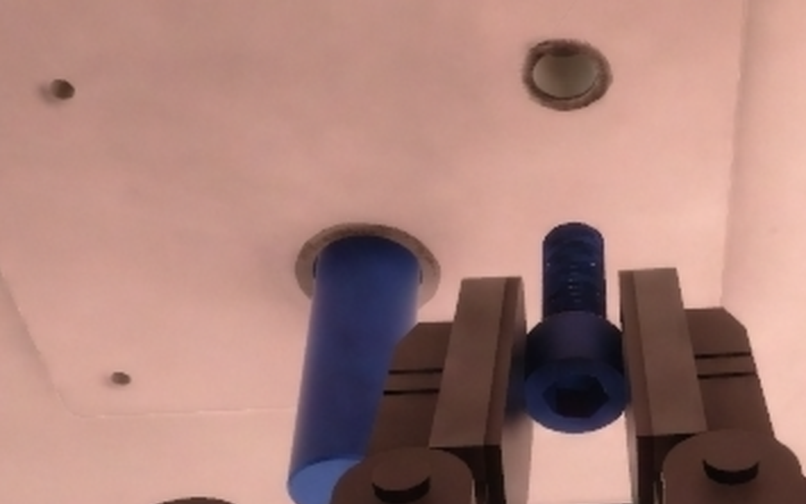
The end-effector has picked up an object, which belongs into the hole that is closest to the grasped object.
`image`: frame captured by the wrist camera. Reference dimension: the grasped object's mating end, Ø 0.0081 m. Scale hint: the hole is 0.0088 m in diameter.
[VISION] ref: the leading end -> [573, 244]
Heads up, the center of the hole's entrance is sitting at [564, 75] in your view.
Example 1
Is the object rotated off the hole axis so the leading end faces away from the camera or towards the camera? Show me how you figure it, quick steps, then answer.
Leading end at [573, 244]
20 mm back along its center line: [574, 349]
If it were straight, that would be at [579, 362]
The difference has a component of 12.5 px towards the camera
At about 5.36 px/mm, that's 12.5 / 5.36 = 2.3 mm
Its rear end leans asin(2.3 / 20) = 7° that way, so its leading end points away from the camera
Answer: away
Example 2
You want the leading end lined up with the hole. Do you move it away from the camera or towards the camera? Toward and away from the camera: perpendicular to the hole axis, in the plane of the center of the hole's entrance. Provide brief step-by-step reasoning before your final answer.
Leading end at [573, 244], hole at [564, 75]
Gap along the axis ≈ 23.3 mm
Pushed straight in, it lands at [567, 128]
Its miss has a component of 52.6 px away from the camera
Scale that way ≈ 5.54 px/mm
Offset = 52.6 / 5.54 = 9.5 mm
Answer: towards
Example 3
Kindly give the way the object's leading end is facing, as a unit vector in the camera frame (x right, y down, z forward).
[-0.05, -0.63, 0.78]
